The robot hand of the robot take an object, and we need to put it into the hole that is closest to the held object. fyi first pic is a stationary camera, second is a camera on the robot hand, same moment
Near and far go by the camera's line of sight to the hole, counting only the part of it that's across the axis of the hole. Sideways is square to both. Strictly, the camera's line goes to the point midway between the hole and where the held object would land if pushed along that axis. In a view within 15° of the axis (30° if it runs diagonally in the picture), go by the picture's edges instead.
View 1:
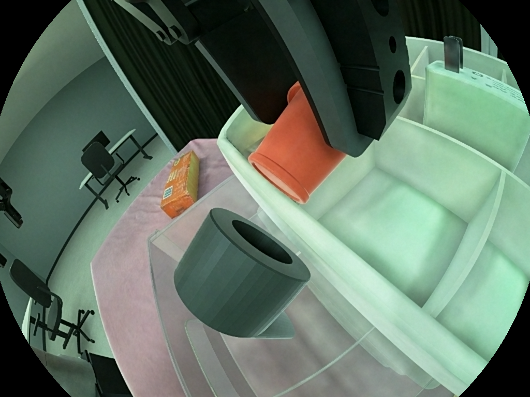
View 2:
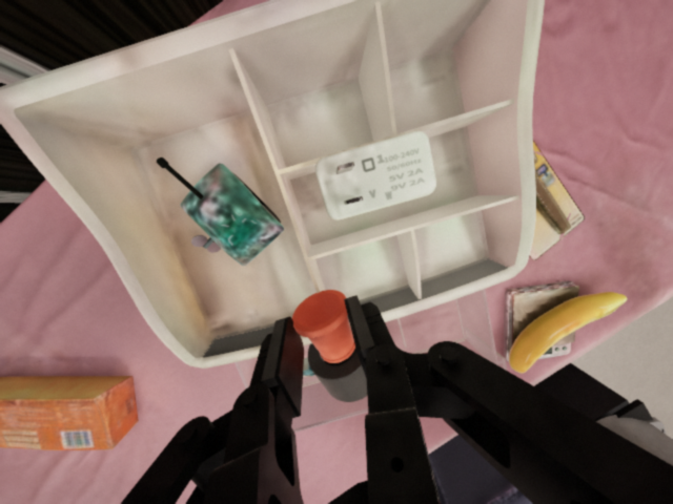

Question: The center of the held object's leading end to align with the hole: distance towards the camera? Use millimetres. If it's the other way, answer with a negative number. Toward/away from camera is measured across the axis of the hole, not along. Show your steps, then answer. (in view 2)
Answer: View 2: leading end at (338, 346), hole at (338, 345)
View 1: leading end at (275, 182), hole at (262, 241)
Let g be the gap along the axis, d the offset away from view 2's camera, and s the offset to the right in view 2
s ≈ -0.4 mm
In view 2 it looks -0.5 mm out along the axis: 0.64 g + 0.77 d = -0.5
In view 1 it looks 15.6 mm out along the axis: 0.98 g + 0.21 d - 0.08 s = 15.6
Solving: g = 19.5 mm, d = -16.9 mm
=> -16.9
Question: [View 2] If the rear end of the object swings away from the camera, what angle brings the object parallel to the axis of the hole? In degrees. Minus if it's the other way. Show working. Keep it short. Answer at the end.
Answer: Leading end at (338, 346)
20 mm back along its center line: (325, 321)
If it were straight, that would be at (325, 324)
The difference has a component of 2.5 px away from the camera
At about 1.38 px/mm, that's 2.5 / 1.38 = 1.8 mm
Its rear end leans asin(1.8 / 20) = 5° that way, so its leading end points towards the camera
=> -5
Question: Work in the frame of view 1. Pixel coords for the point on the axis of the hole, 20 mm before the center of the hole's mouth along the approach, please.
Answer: (293, 196)
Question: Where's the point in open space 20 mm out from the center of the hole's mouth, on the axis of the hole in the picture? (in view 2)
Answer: (327, 326)
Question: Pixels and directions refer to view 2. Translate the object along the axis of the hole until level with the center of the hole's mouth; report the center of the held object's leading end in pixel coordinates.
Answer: (349, 365)
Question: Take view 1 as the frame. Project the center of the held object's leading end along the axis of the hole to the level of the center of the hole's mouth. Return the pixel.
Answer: (237, 237)
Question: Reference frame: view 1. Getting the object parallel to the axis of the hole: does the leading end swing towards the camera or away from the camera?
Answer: Away
